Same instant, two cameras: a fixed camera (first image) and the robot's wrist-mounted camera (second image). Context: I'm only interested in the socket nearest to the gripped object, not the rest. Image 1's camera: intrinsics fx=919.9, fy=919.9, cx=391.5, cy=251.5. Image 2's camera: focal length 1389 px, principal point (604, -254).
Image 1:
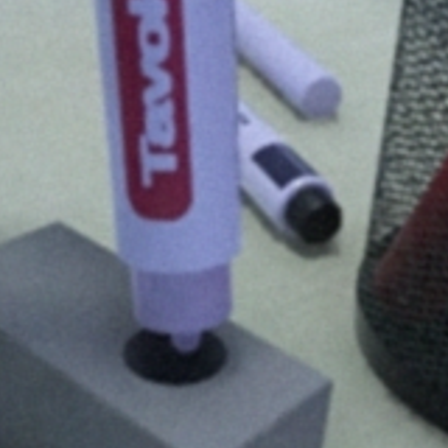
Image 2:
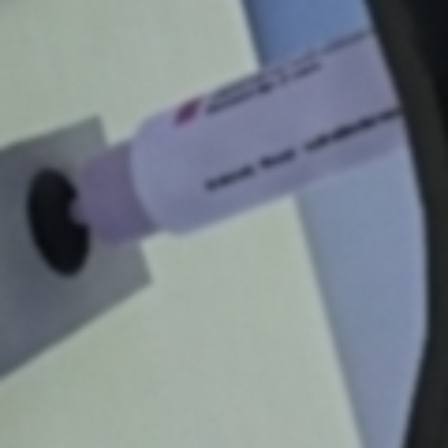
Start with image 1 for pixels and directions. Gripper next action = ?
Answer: Tilt the gripped object's back end 6 deg right and 7 deg toward the camera, pivoting on its leading end. Move the gripped object 1.5 mm left and 1.1 mm away from the camera. Then push it straight in.
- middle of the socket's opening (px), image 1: (175, 352)
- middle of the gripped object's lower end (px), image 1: (186, 350)
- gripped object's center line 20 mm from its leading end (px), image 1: (179, 223)
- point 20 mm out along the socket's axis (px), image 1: (182, 236)
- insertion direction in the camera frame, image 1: [-0.16, 0.85, 0.50]
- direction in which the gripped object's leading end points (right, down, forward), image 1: [-0.04, 0.91, 0.41]
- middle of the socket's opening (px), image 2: (59, 221)
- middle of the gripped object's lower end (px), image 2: (74, 213)
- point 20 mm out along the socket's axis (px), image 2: (190, 170)
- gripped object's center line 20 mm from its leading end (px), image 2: (193, 165)
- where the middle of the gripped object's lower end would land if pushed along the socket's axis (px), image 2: (65, 216)
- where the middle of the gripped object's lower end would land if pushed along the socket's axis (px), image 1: (186, 357)
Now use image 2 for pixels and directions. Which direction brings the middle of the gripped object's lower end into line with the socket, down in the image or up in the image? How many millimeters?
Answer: 0.3 mm down
